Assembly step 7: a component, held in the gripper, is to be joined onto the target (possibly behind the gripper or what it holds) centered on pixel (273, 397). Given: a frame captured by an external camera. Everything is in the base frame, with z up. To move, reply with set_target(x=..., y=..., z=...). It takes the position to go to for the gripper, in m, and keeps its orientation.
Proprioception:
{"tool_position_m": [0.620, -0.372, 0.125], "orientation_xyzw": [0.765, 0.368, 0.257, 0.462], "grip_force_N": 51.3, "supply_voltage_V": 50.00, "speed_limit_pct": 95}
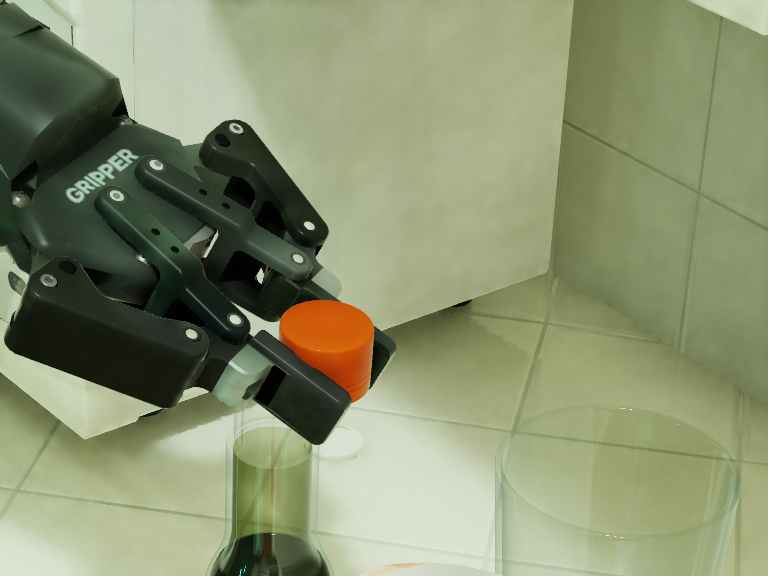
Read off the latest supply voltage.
50.00 V

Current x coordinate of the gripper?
0.620 m

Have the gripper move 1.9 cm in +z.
set_target(x=0.620, y=-0.372, z=0.144)

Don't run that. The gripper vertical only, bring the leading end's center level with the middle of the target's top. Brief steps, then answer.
Now at [0.620, -0.372, 0.125]
Move by [0.000, 0.000, -0.006]
x: 0.620 + 0.000 = 0.620
y: -0.372 + 0.000 = -0.372
z: 0.125 - 0.006 = 0.119
Final answer: set_target(x=0.620, y=-0.372, z=0.119)
